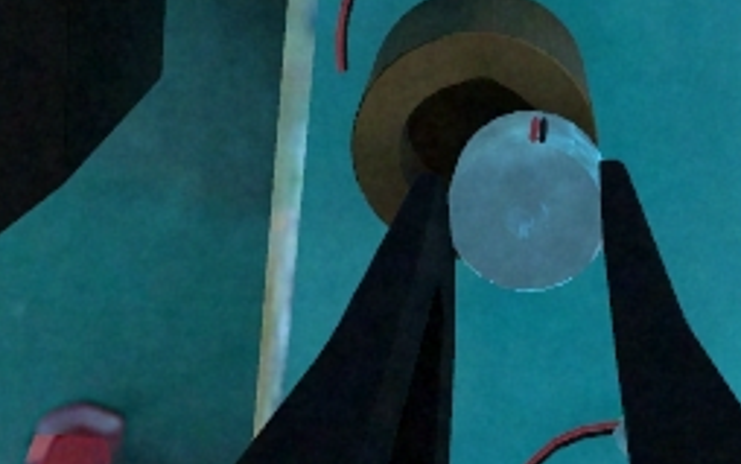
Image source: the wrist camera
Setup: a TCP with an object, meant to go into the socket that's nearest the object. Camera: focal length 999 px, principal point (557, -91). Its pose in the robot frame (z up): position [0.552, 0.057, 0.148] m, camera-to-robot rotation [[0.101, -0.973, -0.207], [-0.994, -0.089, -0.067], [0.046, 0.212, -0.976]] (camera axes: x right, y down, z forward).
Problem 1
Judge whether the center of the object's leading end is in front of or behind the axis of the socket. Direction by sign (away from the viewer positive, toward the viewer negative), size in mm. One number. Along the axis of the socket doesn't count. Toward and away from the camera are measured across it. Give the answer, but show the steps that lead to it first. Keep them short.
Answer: Leading end at (530, 184), socket at (475, 150)
Gap along the axis ≈ 6.2 mm
Pushed straight in, it lands at (529, 166)
Its miss has a component of 16.1 px away from the viewer
Scale that way ≈ 5.67 px/mm
Offset = 16.1 / 5.67 = 2.8 mm
So: 2.8
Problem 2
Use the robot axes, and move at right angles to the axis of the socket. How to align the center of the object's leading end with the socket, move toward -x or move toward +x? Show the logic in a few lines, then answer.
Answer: Move to the right ≈ -9.0 mm, along [0.08, -1.00, 0.00]
Move away from the viewer ≈ -2.8 mm, along [-1.00, -0.08, 0.00]
x: -9.0 × 0.08 + -2.8 × -1.0 = 2.1 mm
So: +x
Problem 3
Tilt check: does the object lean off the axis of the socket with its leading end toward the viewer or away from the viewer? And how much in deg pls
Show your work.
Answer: If it were straight, the object would be seen about 28° from end-on
It's seen about 22° from end-on
Its rear end leans 28 - 22 = 6° toward the viewer, so its leading end points away from the viewer
So: Away, 6°
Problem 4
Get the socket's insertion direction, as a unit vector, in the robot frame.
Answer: [0.00, 0.00, -1.00]
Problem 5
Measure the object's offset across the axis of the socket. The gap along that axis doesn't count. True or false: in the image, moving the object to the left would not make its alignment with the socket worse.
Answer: True
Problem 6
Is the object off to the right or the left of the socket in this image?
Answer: The right
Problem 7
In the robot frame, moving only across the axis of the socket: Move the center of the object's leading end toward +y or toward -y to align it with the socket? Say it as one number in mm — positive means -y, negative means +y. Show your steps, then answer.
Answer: Move to the right ≈ -9.0 mm, along [0.08, -1.00, 0.00]
Move away from the viewer ≈ -2.8 mm, along [-1.00, -0.08, 0.00]
y: -9.0 × -1.0 + -2.8 × -0.08 = 9.2 mm
So: -9.2
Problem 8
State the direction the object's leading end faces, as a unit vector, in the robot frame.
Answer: [-0.09, -0.07, -0.99]
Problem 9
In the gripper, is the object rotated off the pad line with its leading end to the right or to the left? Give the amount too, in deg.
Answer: Left, 1°
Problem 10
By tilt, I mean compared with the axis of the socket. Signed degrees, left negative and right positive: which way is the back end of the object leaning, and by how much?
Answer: -4°
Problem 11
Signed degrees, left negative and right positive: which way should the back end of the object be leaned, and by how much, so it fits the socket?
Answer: +4°
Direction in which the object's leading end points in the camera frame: [0.02, -0.12, 0.99]
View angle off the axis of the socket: 26°
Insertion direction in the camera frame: [-0.05, -0.21, 0.98]
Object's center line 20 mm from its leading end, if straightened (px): (533, 254)
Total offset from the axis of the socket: 9.4 mm
